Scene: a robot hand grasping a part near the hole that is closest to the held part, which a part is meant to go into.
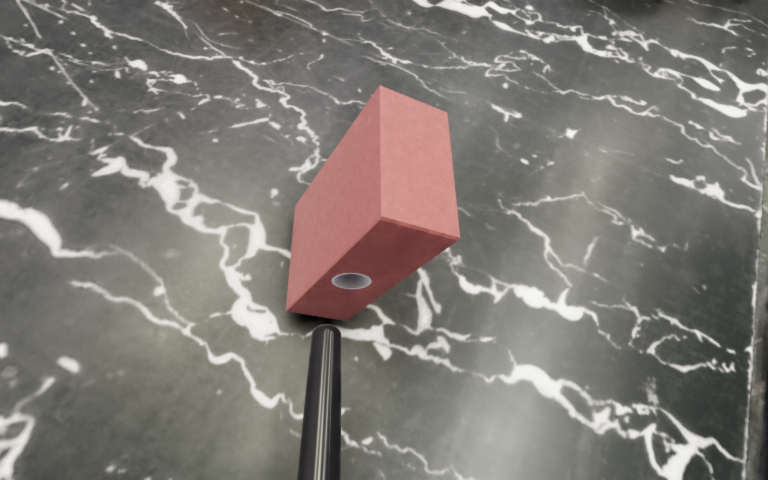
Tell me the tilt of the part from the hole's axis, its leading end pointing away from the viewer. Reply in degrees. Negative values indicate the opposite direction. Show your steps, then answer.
Leading end at (326, 326)
30 mm back along its center line: (322, 428)
If it were straight, that would be at (322, 431)
The difference has a component of 1.9 px toward the viewer
At about 0.51 px/mm, that's 1.9 / 0.51 = 3.7 mm
Its back end leans asin(3.7 / 30) = 7° that way, so its leading end points away from the viewer
Answer: 7
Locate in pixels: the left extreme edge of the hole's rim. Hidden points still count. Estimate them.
(334, 280)
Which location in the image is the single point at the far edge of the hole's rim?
(350, 288)
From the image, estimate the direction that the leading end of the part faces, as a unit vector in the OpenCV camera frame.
[-0.03, -0.81, 0.59]
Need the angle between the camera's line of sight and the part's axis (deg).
64
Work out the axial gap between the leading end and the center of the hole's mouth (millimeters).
14.1
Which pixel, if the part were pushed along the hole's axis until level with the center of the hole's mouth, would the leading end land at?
(328, 283)
